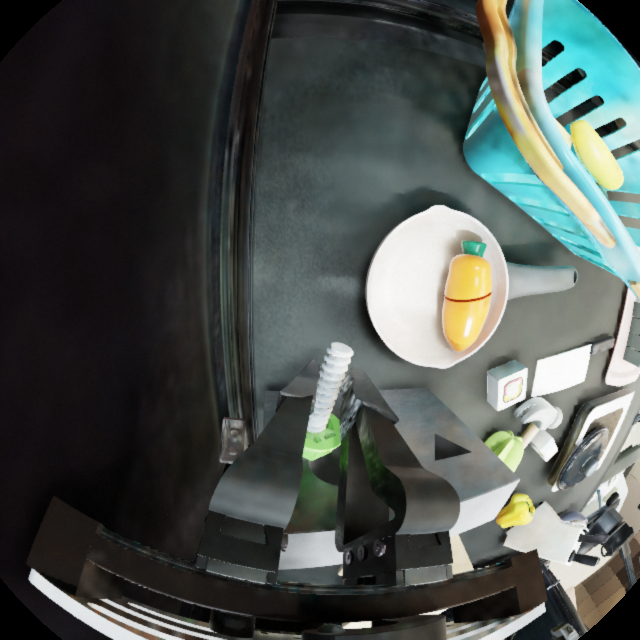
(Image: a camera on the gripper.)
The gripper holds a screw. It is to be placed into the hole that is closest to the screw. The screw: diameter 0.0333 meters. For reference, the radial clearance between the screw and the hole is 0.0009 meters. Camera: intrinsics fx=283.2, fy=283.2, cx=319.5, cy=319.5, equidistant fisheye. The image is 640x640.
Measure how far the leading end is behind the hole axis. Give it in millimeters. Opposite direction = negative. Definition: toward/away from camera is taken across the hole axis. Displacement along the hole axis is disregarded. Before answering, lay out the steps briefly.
Leading end at (308, 442), hole at (340, 463)
Gap along the axis ≈ 11.3 mm
Pushed straight in, it lands at (306, 457)
Its miss has a component of 1.4 px away from the viewer
Scale that way ≈ 1.18 px/mm
Offset = 1.4 / 1.18 = 1.2 mm
Answer: 1.2
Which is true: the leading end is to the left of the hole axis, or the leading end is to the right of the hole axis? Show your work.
Leading end at (308, 442), hole at (340, 463)
Gap along the axis ≈ 11.3 mm
Pushed straight in, it lands at (306, 457)
Its miss has a component of 34.6 px to the left
Scale that way ≈ 1.81 px/mm
Offset = 34.6 / 1.81 = 19.1 mm
Answer: left
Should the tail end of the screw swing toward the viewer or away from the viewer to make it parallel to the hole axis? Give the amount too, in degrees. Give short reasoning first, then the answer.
If it were straight, the screw would be seen about 50° from end-on
It's seen about 45° from end-on
Its tail end leans 50 - 45 = 5° toward the viewer, so its leading end points away from the viewer
Answer: 5° away
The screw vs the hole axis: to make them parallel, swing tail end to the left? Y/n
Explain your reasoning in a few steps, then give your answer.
Leading end at (308, 442)
50 mm back along its center line: (334, 366)
If it were straight, that would be at (316, 357)
The difference has a component of 19.5 px to the right
At about 2.22 px/mm, that's 19.5 / 2.22 = 8.8 mm
Its tail end leans asin(8.8 / 50) = 10° that way, so its leading end points to the left
Answer: yes
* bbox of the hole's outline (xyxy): [308, 443, 371, 485]
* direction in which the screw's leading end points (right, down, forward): [-0.26, 0.90, 0.35]
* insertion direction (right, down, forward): [-0.10, 0.96, 0.25]
